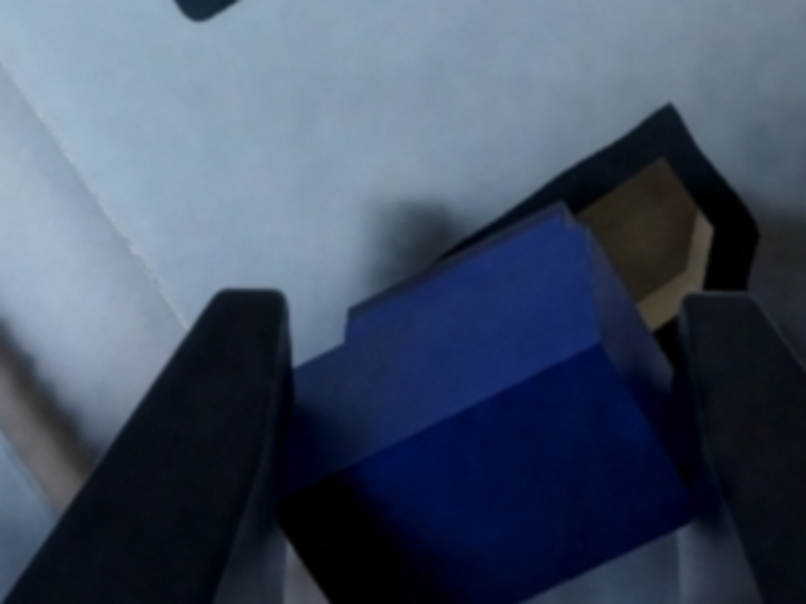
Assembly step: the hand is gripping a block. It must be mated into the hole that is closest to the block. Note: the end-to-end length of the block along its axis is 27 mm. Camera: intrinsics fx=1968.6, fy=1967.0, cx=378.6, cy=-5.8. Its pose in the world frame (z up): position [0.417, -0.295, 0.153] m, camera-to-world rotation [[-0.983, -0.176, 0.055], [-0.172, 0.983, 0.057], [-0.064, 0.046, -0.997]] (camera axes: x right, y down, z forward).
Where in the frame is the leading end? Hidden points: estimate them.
(482, 302)

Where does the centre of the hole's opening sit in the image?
(593, 288)

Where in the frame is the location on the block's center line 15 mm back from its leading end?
(483, 408)

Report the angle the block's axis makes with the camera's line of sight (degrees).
25

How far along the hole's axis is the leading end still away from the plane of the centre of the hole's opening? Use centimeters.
Can't tell exactly from nearly end-on: roughly 0.20 to 1.70 cm. A side view would help.

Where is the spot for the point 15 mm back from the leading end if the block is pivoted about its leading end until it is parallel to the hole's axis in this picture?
(479, 352)

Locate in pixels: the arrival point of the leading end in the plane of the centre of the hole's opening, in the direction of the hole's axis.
(483, 289)

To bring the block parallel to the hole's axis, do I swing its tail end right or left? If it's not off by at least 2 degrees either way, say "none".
none

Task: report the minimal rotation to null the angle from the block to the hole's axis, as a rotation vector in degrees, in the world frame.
[13, 3, 0]

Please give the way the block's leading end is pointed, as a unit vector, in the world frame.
[0.05, -0.23, -0.97]

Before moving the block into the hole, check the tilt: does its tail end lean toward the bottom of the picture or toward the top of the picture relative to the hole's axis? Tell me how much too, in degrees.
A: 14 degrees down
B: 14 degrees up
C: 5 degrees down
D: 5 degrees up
A

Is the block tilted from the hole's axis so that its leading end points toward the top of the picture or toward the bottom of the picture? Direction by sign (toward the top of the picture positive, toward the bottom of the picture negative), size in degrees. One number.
14

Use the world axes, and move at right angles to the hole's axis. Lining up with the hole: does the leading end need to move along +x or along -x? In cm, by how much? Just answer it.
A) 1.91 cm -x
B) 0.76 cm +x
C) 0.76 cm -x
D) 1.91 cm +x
C

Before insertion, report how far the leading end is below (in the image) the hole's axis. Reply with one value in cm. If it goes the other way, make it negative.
0.02
